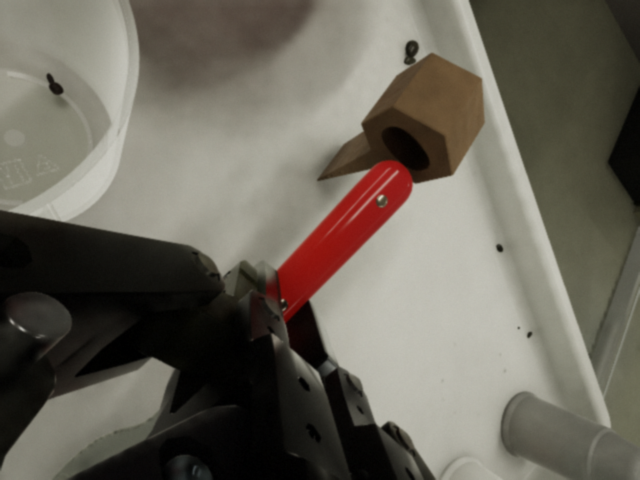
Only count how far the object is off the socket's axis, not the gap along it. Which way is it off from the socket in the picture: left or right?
Right
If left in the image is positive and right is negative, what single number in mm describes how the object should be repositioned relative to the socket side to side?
+3.6 mm
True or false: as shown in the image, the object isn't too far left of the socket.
True
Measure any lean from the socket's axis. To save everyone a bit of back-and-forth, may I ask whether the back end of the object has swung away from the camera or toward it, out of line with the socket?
Away
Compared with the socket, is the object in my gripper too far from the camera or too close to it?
It's too far from the camera.
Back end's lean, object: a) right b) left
b
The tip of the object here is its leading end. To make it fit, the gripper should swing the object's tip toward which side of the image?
Left
